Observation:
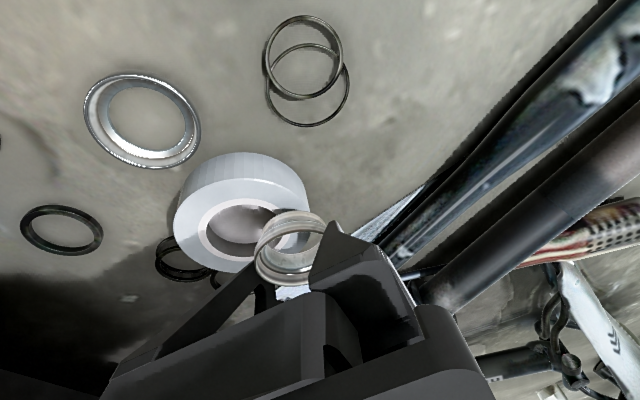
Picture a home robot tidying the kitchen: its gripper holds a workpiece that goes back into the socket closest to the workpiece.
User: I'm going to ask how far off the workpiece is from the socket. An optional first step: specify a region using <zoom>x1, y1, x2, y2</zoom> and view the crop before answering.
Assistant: <zoom>150, 60, 470, 380</zoom>
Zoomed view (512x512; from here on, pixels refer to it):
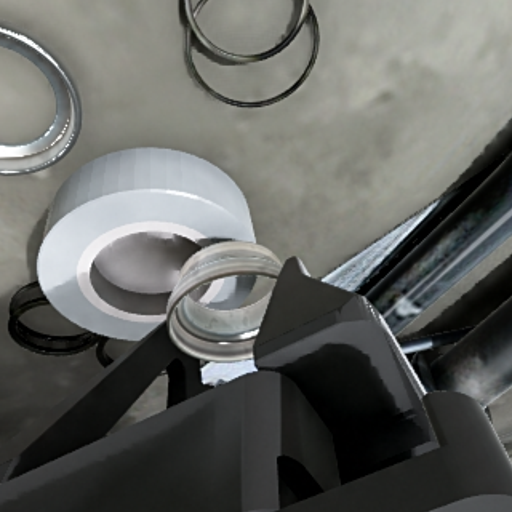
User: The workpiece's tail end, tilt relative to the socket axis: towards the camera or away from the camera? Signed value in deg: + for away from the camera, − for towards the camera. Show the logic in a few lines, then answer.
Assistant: If it were straight, the workpiece would be seen about 47° from end-on
It's seen about 47° from end-on
Its tail end leans 47 - 47 = 0°
Answer: 0
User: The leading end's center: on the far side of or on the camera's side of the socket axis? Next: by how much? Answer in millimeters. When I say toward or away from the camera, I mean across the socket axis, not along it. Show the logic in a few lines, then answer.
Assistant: Leading end at (231, 278), socket at (153, 276)
Gap along the axis ≈ 10.5 mm
Pushed straight in, it lands at (227, 256)
Its miss has a component of 13.9 px towards the camera
Scale that way ≈ 2.08 px/mm
Offset = 13.9 / 2.08 = 6.7 mm
Answer: 6.7 mm to the camera's side
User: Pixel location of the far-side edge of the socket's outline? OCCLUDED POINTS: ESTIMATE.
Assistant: (159, 315)
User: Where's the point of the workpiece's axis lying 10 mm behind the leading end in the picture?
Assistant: (234, 302)
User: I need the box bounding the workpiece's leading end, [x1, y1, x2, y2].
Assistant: [178, 239, 282, 313]
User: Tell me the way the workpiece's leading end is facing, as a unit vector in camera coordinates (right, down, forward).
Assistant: [-0.17, -0.64, 0.75]
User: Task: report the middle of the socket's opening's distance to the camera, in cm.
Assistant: 17.6 cm
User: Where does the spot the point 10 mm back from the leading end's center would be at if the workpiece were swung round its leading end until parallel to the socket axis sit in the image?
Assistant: (234, 302)
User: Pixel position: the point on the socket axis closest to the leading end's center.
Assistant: (153, 300)
